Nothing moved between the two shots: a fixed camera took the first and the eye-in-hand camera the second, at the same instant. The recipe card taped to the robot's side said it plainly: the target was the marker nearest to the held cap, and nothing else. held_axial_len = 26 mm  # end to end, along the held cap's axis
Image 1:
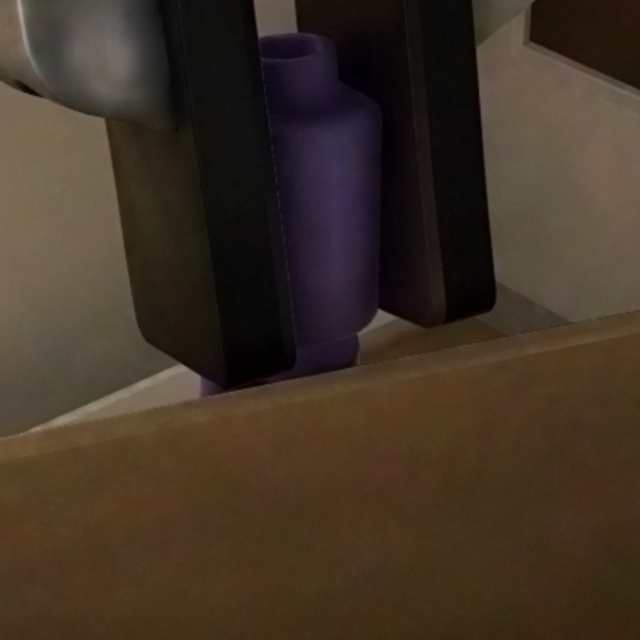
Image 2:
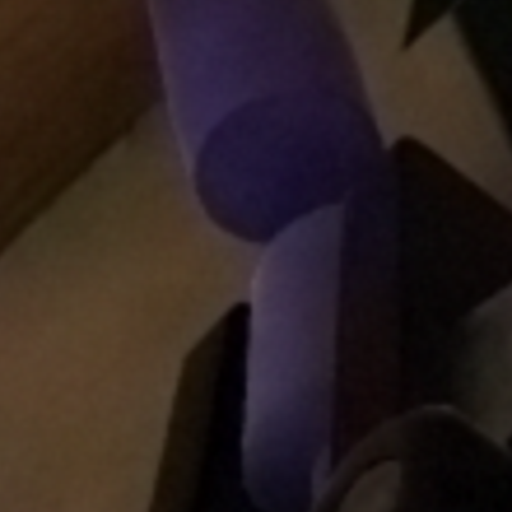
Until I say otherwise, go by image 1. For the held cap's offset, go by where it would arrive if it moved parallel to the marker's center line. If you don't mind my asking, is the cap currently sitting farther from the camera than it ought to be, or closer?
closer
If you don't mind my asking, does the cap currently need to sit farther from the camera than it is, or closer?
farther
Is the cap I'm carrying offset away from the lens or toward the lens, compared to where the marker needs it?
It's offset toward the lens.
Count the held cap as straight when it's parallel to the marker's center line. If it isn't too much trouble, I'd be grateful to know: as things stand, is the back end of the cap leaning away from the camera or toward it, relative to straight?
Away
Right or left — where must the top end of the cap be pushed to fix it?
It must be pushed to the right.
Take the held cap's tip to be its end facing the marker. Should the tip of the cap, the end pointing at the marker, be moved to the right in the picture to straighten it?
No
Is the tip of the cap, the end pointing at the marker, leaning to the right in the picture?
Yes
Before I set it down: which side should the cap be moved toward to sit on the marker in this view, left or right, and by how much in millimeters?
Left, 1.2 millimeters
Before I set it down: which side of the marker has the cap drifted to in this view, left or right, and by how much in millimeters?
Right, 1.2 millimeters
